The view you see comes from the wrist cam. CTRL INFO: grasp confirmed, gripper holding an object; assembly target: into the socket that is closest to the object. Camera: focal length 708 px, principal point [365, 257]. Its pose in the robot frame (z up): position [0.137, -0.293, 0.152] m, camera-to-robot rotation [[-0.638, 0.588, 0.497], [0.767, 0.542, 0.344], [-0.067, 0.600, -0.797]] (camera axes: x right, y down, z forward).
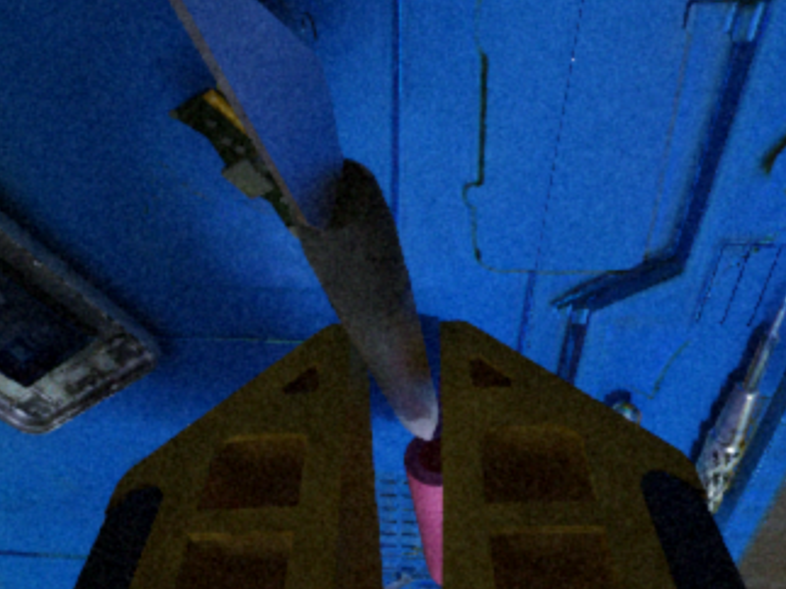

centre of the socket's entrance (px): [439, 455]
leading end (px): [427, 436]
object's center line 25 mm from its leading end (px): [421, 420]
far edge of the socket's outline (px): [436, 438]
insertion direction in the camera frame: [0.17, 0.79, 0.58]
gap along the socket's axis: 1.9 mm
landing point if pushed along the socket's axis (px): [428, 441]
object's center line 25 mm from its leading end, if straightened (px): [413, 361]
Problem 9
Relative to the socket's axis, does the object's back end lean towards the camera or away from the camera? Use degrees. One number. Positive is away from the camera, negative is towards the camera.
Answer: -32
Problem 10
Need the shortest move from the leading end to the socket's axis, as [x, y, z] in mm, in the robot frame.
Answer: [-2.0, 1.7, 4.4]
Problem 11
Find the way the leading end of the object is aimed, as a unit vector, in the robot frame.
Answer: [0.59, 0.61, -0.53]
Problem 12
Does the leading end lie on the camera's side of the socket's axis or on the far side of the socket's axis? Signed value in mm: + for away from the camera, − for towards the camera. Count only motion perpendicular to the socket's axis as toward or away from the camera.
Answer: 4.7
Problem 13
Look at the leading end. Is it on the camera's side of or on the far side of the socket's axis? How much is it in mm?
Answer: 4.7 mm to the far side
